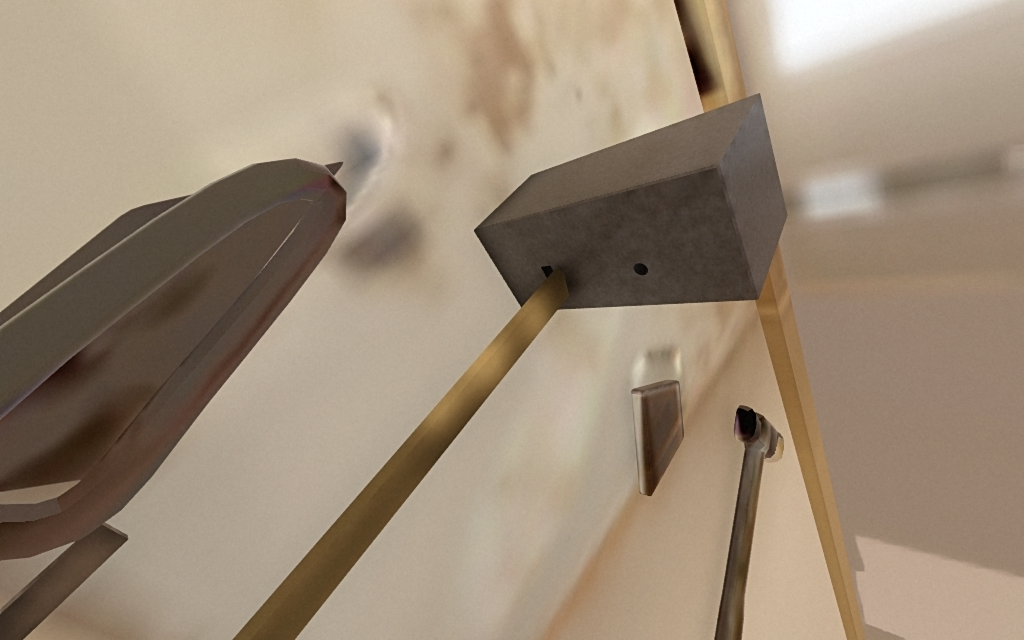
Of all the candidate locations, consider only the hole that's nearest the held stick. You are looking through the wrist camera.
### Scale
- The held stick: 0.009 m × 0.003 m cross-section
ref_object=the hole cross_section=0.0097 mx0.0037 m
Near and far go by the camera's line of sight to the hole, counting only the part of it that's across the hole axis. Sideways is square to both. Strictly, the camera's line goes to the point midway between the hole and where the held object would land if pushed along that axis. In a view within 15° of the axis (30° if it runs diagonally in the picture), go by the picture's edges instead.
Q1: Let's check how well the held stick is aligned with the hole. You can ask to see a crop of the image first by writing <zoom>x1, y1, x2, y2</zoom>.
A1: <zoom>490, 230, 600, 340</zoom>
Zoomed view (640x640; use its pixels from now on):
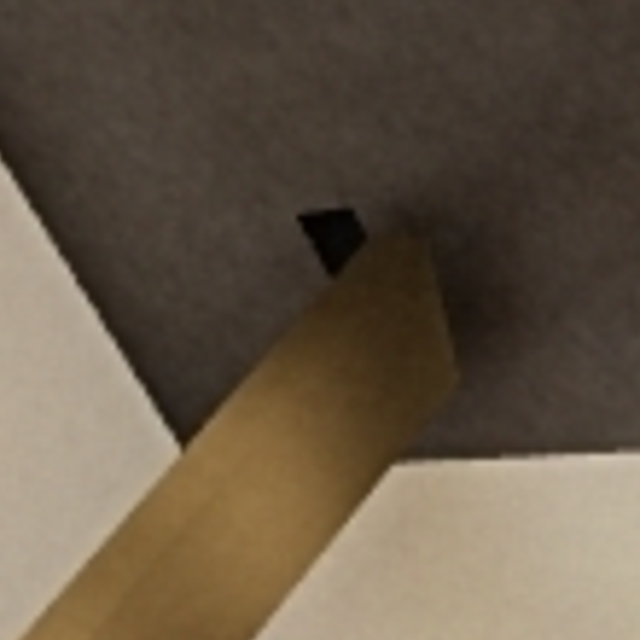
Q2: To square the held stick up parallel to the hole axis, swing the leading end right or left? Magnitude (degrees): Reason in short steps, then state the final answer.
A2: Leading end at (418, 306)
20 mm back along its center line: (203, 565)
If it were straight, that would be at (217, 573)
The difference has a component of 16.2 px left
At about 21.69 px/mm, that's 16.2 / 21.69 = 0.7 mm
Its rear end leans asin(0.7 / 20) = 2° that way, so its leading end points right
=> 2 degrees left
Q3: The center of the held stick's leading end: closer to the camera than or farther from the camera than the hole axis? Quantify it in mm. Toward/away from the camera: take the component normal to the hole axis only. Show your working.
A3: Leading end at (418, 306), hole at (365, 287)
Gap along the axis ≈ 0.4 mm
Pushed straight in, it lands at (422, 302)
Its miss has a component of 22.7 px closer to the camera
Scale that way ≈ 12.82 px/mm
Offset = 22.7 / 12.82 = 1.8 mm
=> 1.8 mm closer
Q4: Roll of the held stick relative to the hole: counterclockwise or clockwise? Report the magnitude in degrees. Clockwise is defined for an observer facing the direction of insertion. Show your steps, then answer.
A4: Across its leading end, its midline runs from (393, 302) to (444, 311)
Matched to the hole, that would run from (395, 308) to (441, 304)
So it's rolled about 16° clockwise
=> 16 degrees clockwise
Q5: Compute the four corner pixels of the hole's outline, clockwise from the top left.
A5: (294, 214), (350, 206), (434, 359), (378, 364)
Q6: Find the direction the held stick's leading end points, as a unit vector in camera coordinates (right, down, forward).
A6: [0.56, -0.64, 0.53]
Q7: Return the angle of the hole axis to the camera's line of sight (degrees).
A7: 50
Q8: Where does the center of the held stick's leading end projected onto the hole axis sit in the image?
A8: (361, 292)
